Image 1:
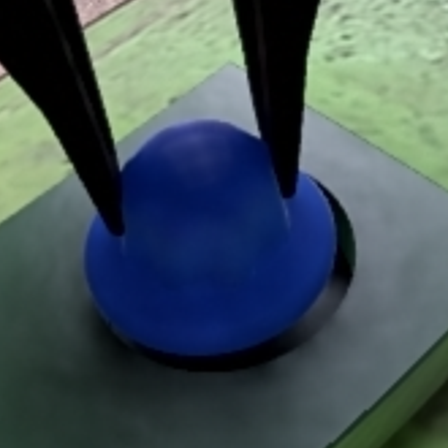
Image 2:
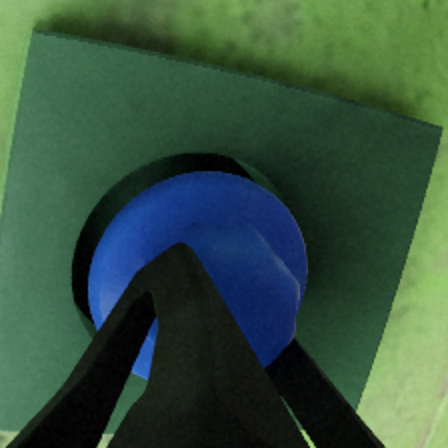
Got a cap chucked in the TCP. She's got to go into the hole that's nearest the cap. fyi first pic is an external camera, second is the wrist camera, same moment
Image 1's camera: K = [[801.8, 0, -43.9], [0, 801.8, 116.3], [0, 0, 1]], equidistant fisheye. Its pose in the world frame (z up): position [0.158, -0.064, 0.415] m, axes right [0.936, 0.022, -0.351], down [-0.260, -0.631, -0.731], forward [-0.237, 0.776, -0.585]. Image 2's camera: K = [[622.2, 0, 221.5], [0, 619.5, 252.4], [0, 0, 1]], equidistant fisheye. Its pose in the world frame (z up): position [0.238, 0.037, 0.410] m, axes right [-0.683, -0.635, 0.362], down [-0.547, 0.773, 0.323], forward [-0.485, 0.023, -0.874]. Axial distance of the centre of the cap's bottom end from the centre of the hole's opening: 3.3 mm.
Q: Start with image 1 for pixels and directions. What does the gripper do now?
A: Shift the cap 2.5 mm right. Then push it straight in.
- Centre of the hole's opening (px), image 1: (222, 254)
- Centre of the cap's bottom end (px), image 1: (209, 246)
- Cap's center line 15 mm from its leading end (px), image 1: (201, 201)
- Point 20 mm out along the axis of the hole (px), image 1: (210, 194)
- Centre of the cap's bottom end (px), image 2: (200, 282)
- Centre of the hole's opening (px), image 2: (190, 270)
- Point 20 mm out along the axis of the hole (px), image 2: (219, 302)
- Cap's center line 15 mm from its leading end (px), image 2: (222, 305)
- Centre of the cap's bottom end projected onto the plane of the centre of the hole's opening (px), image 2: (196, 277)
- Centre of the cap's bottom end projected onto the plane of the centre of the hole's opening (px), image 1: (211, 255)
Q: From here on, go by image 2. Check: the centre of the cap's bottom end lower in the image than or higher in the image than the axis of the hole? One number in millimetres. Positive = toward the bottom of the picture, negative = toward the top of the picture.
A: 2.1
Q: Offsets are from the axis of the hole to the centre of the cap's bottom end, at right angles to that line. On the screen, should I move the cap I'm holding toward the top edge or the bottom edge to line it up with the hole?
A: top
